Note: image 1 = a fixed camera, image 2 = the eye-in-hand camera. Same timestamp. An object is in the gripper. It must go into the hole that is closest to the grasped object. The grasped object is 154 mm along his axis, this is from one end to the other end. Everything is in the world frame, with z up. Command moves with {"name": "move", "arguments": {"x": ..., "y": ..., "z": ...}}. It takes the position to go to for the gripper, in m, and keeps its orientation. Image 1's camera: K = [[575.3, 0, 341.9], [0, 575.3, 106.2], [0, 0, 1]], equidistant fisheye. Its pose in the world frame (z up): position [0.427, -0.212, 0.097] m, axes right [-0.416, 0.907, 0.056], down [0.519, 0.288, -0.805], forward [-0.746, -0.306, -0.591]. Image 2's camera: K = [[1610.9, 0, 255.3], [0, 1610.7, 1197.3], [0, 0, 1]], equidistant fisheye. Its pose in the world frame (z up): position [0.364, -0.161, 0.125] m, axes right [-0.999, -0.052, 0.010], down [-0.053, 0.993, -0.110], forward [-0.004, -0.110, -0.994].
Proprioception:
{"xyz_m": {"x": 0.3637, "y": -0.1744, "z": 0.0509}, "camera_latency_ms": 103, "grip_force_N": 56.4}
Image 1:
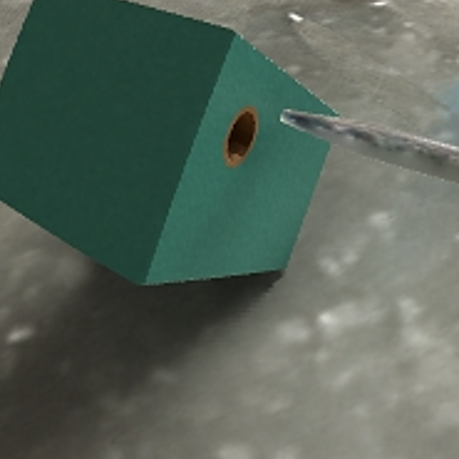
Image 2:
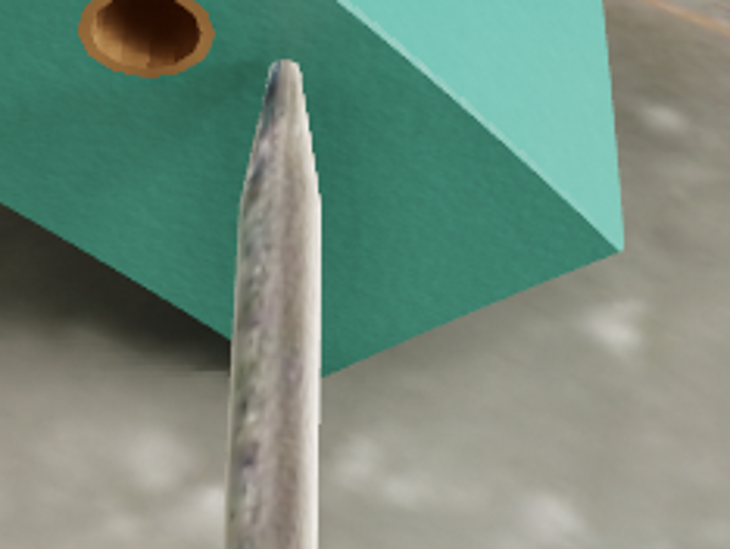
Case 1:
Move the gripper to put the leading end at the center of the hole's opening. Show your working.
Now at {"x": 0.3637, "y": -0.1744, "z": 0.0509}
Move by {"x": 0.0095, "y": -0.0015, "z": 0.0020}
x: 0.3637 + 0.0095 = 0.3732
y: -0.1744 - 0.0015 = -0.1759
z: 0.0509 + 0.0020 = 0.0529
Answer: {"name": "move", "arguments": {"x": 0.3732, "y": -0.1759, "z": 0.0529}}
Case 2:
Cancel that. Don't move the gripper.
{"name": "move", "arguments": {"x": 0.3637, "y": -0.1744, "z": 0.0509}}
